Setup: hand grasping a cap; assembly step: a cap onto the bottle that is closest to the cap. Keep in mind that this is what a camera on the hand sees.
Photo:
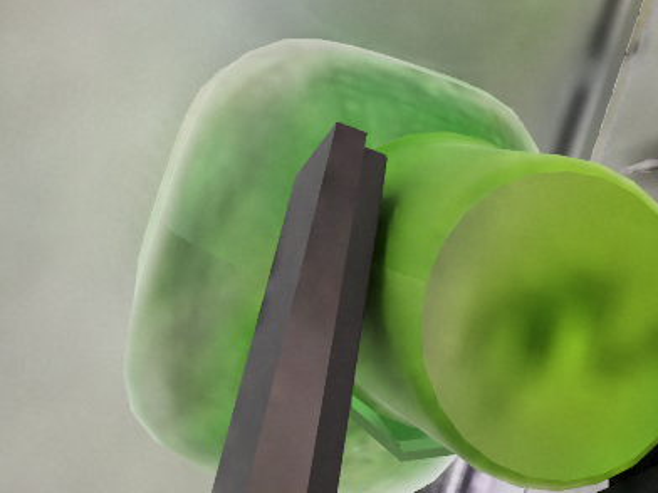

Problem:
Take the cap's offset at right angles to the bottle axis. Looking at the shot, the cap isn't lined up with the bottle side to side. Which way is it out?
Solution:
Left

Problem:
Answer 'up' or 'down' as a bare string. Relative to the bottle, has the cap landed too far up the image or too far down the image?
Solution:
up

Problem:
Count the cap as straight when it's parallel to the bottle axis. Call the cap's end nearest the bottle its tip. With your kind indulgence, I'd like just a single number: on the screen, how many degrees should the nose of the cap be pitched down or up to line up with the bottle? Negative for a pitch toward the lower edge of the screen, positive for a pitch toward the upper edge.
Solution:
+5°

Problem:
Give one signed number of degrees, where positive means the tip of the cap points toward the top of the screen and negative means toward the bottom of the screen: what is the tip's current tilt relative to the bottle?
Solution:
-5

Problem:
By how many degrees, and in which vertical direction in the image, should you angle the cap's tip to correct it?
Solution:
5° up

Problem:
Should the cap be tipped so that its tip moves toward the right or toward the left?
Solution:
Its tip should move toward the right.

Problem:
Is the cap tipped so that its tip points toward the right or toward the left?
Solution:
Its tip points toward the left.
